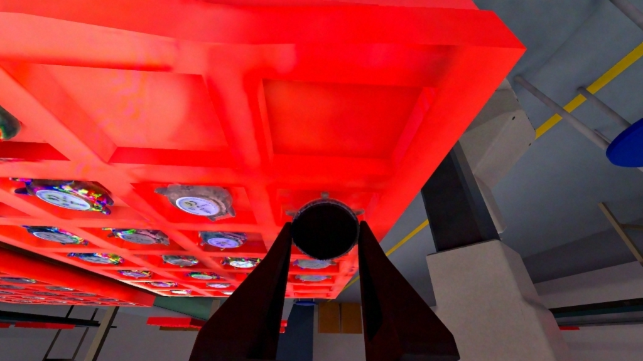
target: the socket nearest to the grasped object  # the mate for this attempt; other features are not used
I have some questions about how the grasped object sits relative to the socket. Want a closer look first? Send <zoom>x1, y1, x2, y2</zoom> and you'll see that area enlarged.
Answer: <zoom>240, 130, 460, 350</zoom>
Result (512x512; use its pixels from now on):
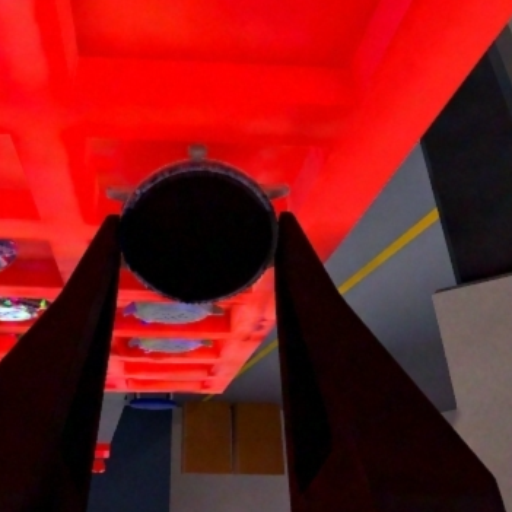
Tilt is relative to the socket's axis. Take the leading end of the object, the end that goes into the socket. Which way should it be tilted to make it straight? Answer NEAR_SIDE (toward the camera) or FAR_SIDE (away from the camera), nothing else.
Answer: NEAR_SIDE
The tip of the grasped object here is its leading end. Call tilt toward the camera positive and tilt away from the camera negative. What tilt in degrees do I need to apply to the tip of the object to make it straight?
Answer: +39°
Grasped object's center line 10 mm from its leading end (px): (198,237)
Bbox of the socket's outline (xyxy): [77, 135, 334, 228]
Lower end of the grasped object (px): (198,219)
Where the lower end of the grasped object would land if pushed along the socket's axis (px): (198,179)
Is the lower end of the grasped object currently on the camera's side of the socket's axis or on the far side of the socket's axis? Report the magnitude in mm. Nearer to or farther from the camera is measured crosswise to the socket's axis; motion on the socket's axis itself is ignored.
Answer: Camera's side, 6.2 mm
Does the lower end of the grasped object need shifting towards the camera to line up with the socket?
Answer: No
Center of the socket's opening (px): (199,188)
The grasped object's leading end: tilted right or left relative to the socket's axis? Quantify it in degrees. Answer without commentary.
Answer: Left, 1°
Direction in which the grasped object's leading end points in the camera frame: [-0.01, -0.30, 0.96]
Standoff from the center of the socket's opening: 13.0 mm
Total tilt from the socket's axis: 39°
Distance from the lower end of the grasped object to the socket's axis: 6.2 mm
